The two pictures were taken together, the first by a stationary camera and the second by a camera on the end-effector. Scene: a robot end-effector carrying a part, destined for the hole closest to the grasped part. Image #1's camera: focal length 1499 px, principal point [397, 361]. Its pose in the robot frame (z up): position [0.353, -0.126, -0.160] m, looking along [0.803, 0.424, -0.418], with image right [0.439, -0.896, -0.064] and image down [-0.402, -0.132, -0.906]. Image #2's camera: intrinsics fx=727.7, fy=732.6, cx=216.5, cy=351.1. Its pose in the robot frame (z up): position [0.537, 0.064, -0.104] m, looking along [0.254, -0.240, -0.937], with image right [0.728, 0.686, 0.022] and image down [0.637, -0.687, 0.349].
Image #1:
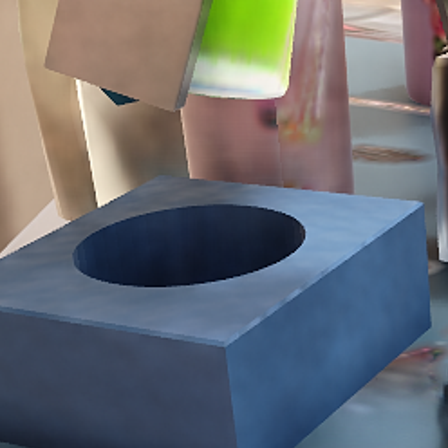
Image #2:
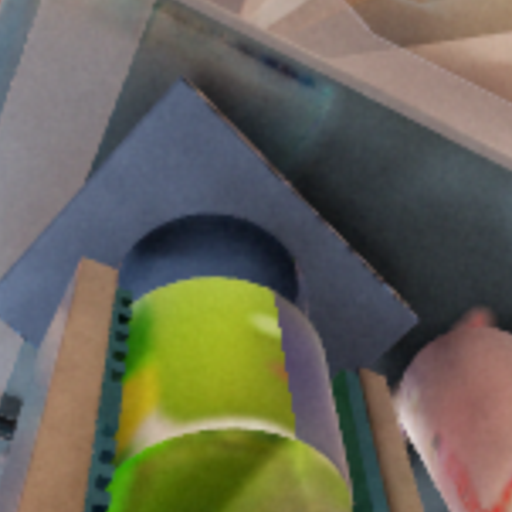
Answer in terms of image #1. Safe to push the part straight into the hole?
No. Tilt the part's rear end 15° left and 5° to the near side, pivoting on its leading end. Then push it straight in.
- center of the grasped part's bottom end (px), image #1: [173, 75]
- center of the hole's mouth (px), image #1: [189, 243]
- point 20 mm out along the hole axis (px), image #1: [176, 139]
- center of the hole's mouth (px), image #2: [208, 314]
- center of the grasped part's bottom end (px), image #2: [209, 375]
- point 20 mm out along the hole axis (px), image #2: [210, 346]
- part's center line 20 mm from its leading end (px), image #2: [216, 455]
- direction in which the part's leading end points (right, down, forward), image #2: [-0.06, -0.59, 0.80]
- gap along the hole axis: 32 mm
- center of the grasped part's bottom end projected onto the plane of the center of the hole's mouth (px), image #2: [207, 319]
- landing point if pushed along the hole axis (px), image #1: [195, 242]
